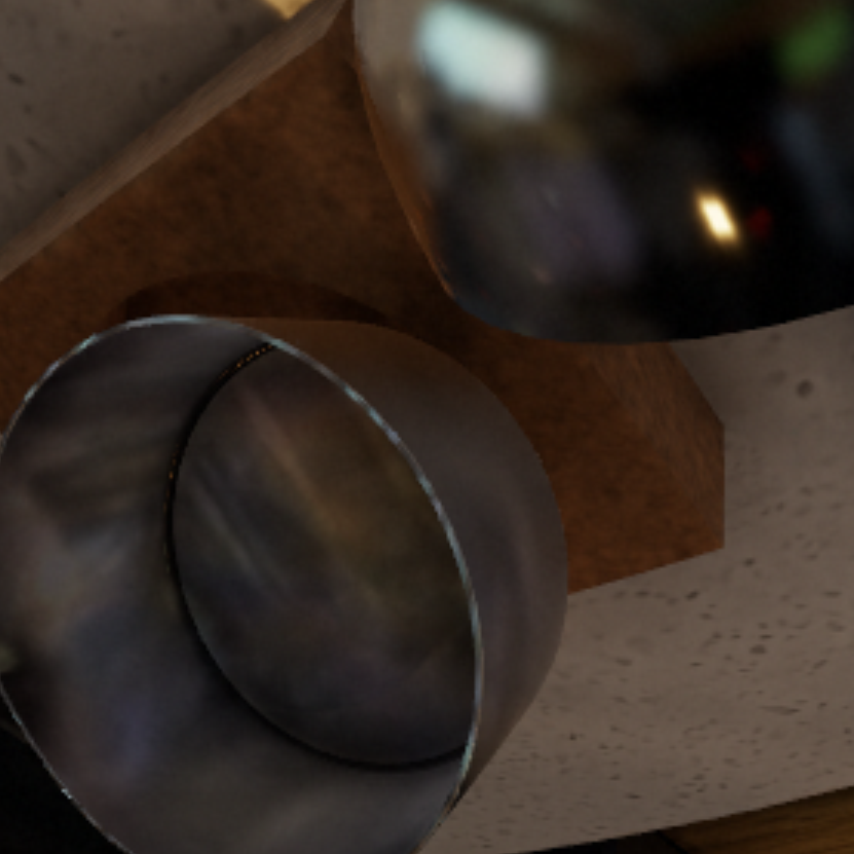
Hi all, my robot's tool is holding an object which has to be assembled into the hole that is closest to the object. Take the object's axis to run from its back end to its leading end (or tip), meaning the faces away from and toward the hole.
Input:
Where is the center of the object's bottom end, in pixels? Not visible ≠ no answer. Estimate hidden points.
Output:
(347, 557)
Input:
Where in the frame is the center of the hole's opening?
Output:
(279, 449)
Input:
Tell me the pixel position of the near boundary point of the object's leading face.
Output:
(475, 370)
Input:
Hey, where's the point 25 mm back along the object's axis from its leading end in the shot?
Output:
(204, 624)
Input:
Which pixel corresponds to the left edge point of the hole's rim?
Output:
(78, 375)
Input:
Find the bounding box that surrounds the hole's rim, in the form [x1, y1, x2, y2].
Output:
[78, 271, 494, 586]
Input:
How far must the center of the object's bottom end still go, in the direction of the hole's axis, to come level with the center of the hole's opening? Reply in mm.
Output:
21 mm
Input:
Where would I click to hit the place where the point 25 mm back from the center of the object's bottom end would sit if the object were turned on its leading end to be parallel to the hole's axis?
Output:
(277, 757)
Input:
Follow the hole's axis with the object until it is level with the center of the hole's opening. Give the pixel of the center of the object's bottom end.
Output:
(391, 420)
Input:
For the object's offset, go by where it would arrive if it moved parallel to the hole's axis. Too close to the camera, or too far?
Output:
Too close.
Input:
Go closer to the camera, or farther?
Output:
Farther.
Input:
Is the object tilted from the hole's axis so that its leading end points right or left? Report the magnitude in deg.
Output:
right, 26°
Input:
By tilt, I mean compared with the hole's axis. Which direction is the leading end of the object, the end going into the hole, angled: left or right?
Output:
right
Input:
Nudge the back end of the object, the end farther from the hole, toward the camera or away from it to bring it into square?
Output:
Away from it
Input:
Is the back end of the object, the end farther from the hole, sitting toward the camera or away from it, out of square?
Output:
Toward the camera
